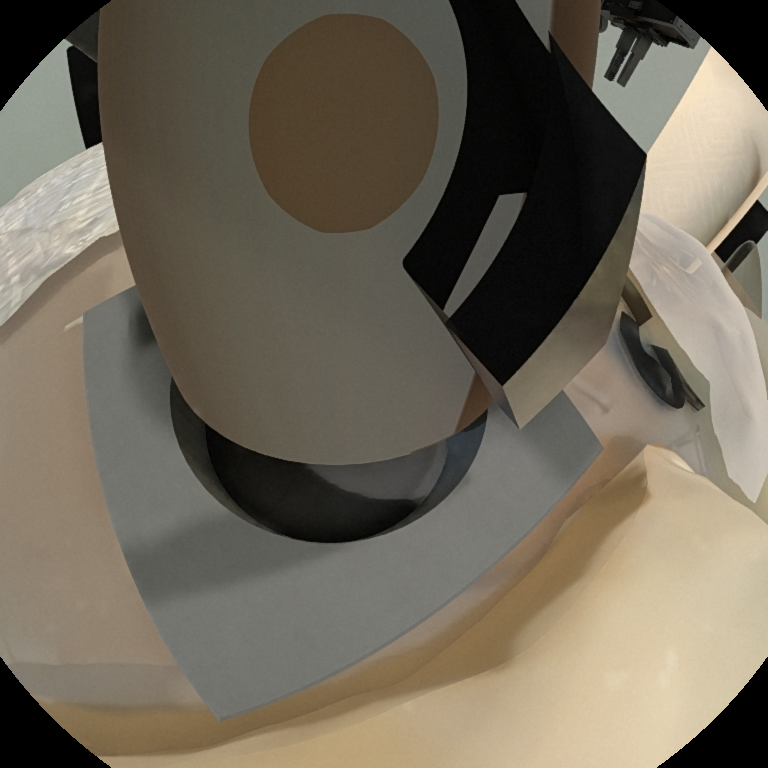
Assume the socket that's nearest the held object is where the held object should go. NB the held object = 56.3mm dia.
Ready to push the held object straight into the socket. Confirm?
No. Swing the held object's back end 6 degrees to the right and 13 degrees toward the viewer, pivoting on its leading end. Shift the held object 1.0 mm to the left and 6.3 mm toward the viewer. Then push it straight in.
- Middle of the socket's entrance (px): (330, 365)
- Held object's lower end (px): (341, 312)
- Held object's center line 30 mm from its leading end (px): (343, 121)
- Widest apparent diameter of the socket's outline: 318 px
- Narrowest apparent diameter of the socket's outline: 285 px
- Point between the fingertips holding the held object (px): (384, 233)
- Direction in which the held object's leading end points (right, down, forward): [-0.07, 0.67, 0.74]
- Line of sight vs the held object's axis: 54 degrees
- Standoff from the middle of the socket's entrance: 6.7 mm
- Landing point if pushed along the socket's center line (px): (339, 336)
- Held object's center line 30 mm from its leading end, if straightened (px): (366, 132)
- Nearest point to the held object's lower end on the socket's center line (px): (332, 343)
